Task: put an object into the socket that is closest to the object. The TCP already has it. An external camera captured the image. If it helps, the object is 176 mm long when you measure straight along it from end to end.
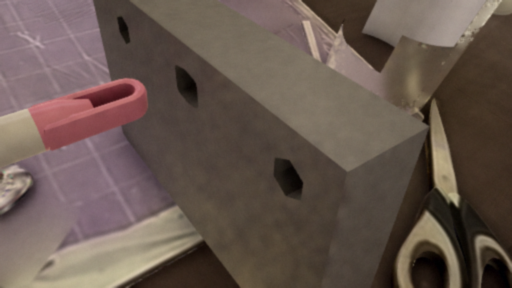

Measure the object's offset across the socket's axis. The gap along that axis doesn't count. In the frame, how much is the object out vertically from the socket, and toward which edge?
2.1 mm, toward the top edge
